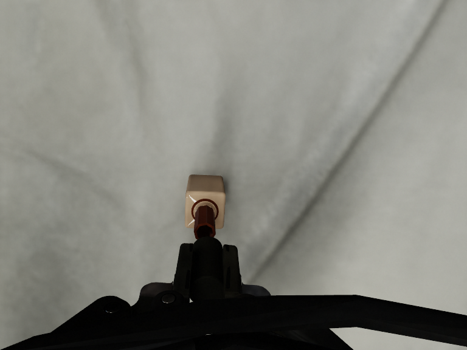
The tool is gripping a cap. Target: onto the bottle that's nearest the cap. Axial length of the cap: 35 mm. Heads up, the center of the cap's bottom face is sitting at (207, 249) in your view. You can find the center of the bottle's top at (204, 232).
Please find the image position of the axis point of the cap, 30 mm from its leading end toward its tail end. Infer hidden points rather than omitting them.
(206, 285)
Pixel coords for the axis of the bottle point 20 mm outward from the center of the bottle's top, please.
(204, 249)
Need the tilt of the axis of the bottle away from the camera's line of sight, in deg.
25.6 deg
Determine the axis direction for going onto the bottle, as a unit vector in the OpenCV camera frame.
[-0.08, -0.27, 0.96]
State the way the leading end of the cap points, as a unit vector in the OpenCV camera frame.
[-0.07, -0.35, 0.94]
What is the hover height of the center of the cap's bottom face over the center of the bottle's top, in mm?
11.4 mm
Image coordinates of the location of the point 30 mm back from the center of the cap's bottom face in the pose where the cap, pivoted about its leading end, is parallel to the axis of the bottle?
(207, 281)
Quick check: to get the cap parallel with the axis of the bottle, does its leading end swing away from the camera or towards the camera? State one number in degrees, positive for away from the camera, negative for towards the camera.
4.5
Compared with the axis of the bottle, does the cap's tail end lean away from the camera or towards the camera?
away
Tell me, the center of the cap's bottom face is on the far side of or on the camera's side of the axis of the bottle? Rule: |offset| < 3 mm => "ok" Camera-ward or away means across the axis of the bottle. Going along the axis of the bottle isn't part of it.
far side
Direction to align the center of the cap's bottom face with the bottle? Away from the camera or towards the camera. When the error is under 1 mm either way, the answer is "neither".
towards
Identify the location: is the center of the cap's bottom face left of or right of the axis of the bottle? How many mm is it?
right, 1.5 mm
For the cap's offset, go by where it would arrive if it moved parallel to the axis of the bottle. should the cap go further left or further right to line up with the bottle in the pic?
further left
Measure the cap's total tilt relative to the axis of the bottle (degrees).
4.5 deg
